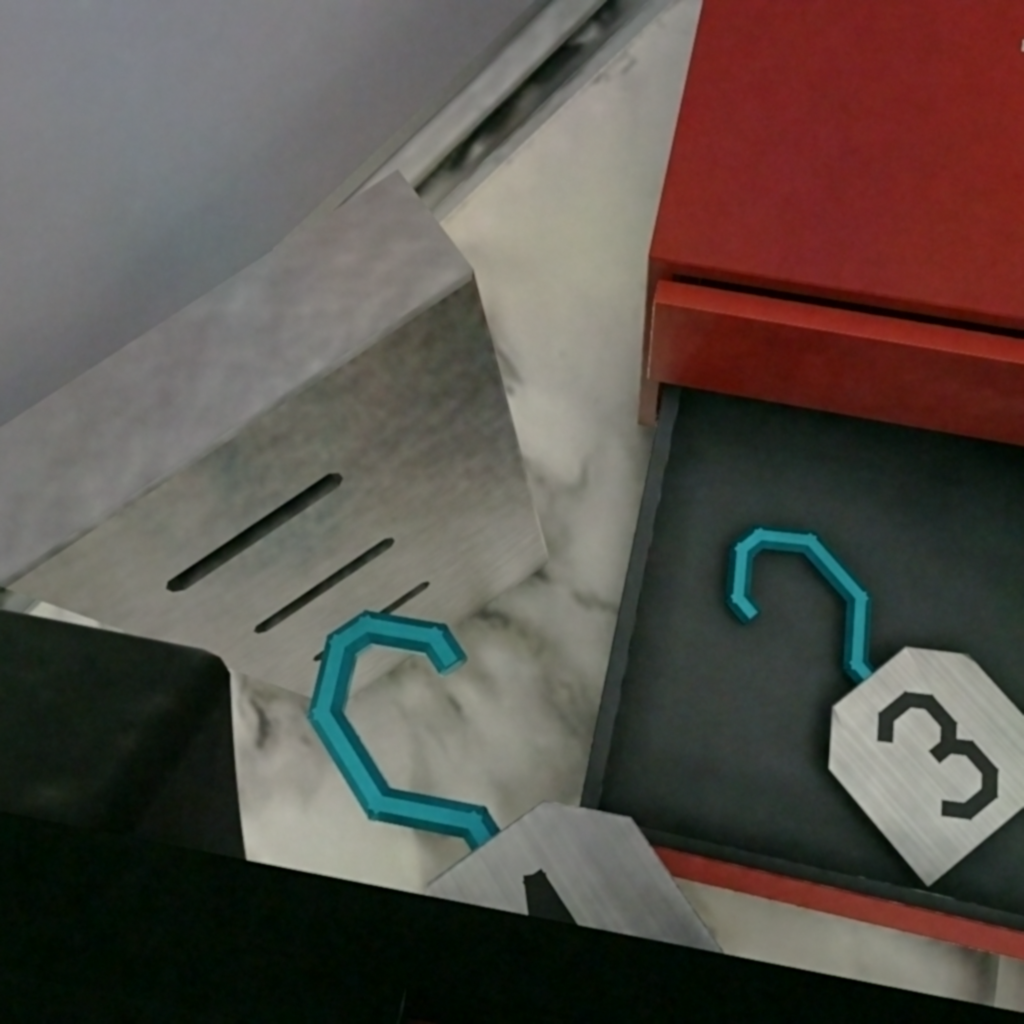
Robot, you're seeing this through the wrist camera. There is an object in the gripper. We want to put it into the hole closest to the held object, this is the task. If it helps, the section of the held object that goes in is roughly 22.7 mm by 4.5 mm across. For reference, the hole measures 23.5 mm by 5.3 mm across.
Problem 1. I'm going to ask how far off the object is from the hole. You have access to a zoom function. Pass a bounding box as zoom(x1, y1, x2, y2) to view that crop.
zoom(20, 420, 590, 990)
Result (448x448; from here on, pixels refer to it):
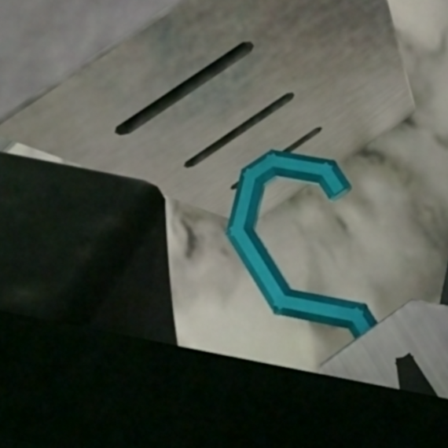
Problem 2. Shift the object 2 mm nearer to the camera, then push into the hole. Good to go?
Not yet. That move goes the wrong way. Tilt the object's back end 3° further from the camera, pivoting on its leading end. Twist it 2° anticlockwise, as seen from its back end. Move the object 2 mm further from the camera. Then guide it straight in.
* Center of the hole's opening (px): (239, 130)
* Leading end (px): (257, 160)
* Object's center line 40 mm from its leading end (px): (383, 356)
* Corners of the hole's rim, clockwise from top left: (180, 164), (290, 90), (296, 96), (189, 169)
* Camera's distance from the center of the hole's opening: 16.1 cm
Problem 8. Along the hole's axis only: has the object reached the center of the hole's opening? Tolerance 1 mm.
No
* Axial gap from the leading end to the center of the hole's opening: 7 mm
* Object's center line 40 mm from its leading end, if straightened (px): (383, 356)
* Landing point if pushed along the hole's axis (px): (237, 128)
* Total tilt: 3°
